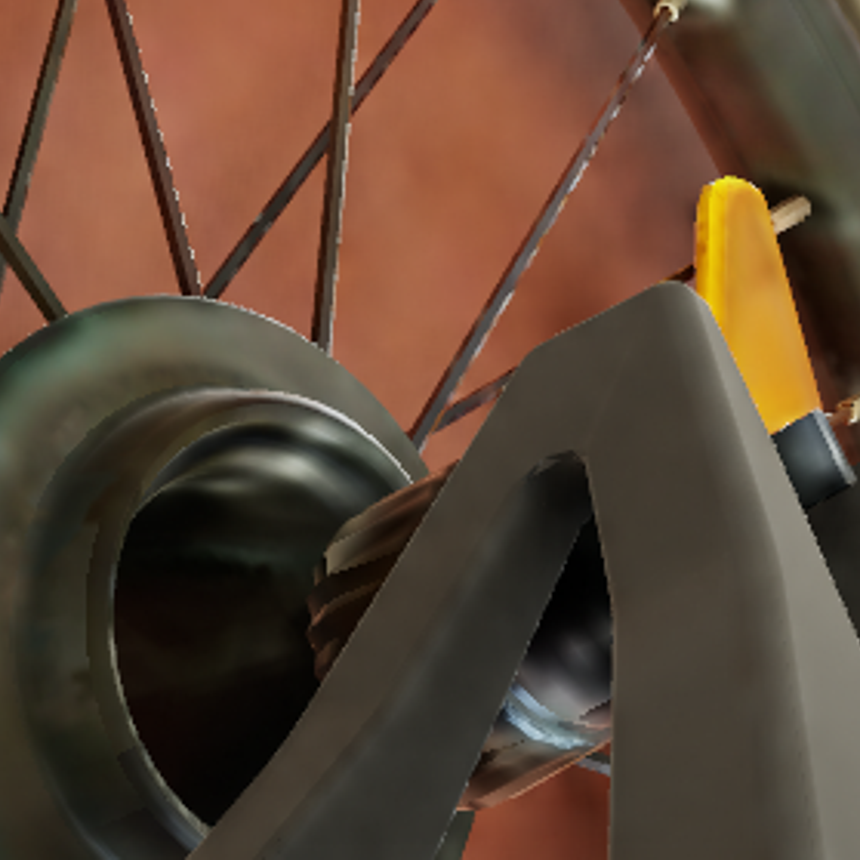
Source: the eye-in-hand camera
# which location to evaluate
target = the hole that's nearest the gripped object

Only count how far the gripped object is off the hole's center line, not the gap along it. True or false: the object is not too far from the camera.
False

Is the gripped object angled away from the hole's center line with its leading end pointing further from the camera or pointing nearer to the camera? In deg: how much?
Nearer, 9°

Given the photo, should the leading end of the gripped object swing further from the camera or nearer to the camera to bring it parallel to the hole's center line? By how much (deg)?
Further, 9°

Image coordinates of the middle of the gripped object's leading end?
(406, 669)

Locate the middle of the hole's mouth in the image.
(301, 629)

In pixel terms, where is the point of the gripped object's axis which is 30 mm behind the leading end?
(717, 496)

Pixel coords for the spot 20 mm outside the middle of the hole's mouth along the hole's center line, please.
(485, 575)

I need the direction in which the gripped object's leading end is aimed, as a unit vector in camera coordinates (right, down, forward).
[-0.78, 0.50, 0.38]

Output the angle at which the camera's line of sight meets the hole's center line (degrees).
42°

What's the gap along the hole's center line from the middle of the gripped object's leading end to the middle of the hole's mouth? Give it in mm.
8.0 mm

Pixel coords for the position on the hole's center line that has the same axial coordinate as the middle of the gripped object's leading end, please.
(371, 609)

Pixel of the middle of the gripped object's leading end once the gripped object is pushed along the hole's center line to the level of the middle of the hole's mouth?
(335, 688)
